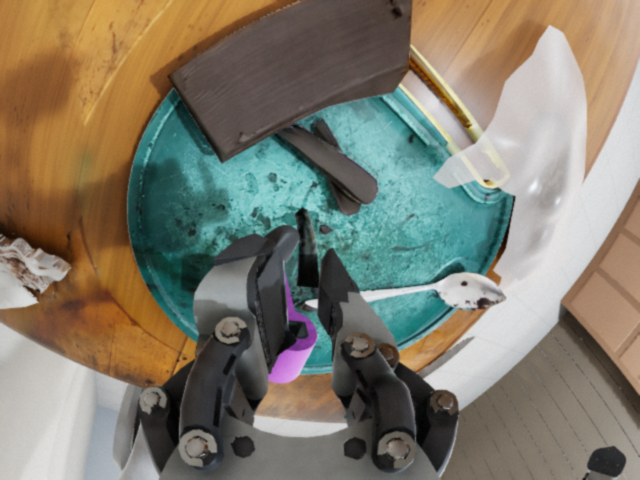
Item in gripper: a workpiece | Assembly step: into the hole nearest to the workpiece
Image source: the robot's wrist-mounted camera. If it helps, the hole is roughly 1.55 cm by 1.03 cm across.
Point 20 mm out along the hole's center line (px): (301, 301)
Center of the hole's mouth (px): (290, 328)
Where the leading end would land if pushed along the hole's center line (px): (290, 328)
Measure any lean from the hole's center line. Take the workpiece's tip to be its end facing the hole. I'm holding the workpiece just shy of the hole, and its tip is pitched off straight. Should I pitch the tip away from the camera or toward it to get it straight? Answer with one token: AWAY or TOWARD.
TOWARD
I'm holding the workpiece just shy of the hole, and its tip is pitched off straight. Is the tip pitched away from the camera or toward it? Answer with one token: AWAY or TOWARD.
AWAY
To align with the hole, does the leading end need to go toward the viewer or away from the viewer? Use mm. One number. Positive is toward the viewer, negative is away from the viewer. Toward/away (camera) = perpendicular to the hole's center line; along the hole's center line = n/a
0.5
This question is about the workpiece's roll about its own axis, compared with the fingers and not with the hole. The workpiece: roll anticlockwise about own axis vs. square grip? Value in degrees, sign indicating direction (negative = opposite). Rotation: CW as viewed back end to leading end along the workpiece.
-6
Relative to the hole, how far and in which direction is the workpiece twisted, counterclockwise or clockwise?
It's twisted 16° clockwise.
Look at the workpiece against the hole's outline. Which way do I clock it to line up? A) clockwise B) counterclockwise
B
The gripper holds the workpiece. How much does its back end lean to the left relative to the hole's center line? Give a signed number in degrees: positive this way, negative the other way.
18
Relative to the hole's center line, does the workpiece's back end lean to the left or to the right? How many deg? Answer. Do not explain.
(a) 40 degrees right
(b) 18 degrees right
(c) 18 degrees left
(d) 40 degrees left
c
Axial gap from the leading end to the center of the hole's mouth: 30.4 mm
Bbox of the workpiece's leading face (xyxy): [296, 280, 319, 289]
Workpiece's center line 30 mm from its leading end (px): (304, 230)
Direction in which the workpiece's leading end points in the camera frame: [0.02, 0.82, 0.57]
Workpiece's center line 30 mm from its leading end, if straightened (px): (330, 229)
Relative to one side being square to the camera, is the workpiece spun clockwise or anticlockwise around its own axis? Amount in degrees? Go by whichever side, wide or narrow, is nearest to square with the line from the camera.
Clockwise, 9 degrees
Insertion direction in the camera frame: [-0.32, 0.84, 0.44]
